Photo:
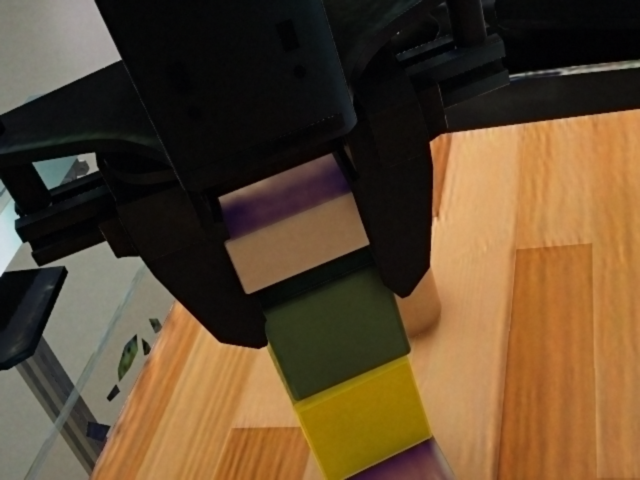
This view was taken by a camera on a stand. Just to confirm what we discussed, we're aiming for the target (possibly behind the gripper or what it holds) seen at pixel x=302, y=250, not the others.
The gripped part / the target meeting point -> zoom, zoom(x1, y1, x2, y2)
zoom(110, 110, 460, 460)
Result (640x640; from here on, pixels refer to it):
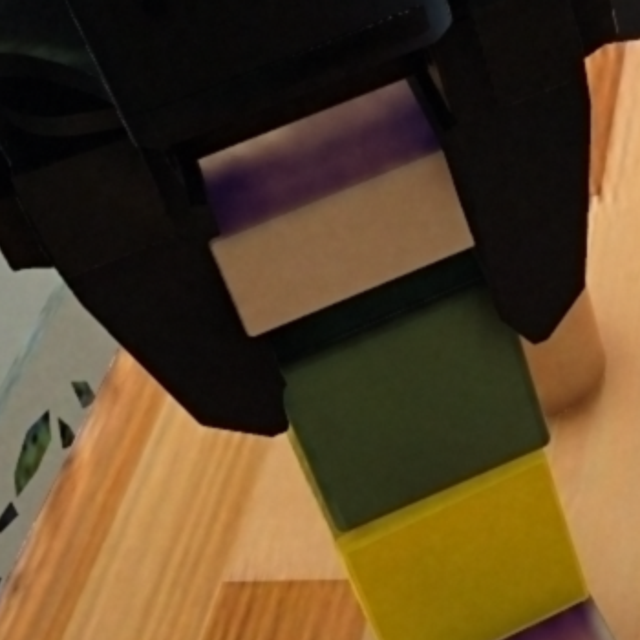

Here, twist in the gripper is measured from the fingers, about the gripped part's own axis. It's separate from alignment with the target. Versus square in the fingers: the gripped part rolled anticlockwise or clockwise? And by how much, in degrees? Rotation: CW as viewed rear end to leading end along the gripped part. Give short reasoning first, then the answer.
Across its leading end, its midline runs from (225, 270) to (458, 175)
Square in the fingers, that would run from (225, 268) to (459, 176)
So it's rolled about 2° anticlockwise
Answer: 2 deg anticlockwise

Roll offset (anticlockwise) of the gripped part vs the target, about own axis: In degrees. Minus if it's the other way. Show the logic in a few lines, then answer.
Across its leading end, its midline runs from (225, 270) to (458, 175)
Matched to the target, that would run from (226, 271) to (457, 174)
So it's rolled about 1° clockwise
Answer: -1

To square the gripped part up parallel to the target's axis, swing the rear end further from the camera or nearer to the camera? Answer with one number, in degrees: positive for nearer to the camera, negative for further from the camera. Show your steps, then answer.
If it were straight, the gripped part would be seen about 56° from end-on
It's seen about 54° from end-on
Its rear end leans 56 - 54 = 2° nearer to the camera, so its leading end points further from the camera
Answer: -2

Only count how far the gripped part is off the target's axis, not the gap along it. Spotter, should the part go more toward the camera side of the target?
No

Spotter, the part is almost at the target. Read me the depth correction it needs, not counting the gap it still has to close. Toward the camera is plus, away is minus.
-4.7 mm
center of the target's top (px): (352, 256)
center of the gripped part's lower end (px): (342, 222)
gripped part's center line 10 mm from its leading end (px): (317, 156)
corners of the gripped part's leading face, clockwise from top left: (203, 205), (423, 116), (497, 241), (250, 343)
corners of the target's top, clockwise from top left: (216, 242), (428, 154), (502, 272), (265, 372)
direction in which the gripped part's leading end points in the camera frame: [0.28, 0.75, 0.59]
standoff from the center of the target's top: 8.5 mm
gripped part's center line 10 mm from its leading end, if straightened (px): (317, 155)
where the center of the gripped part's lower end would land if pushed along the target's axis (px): (362, 276)
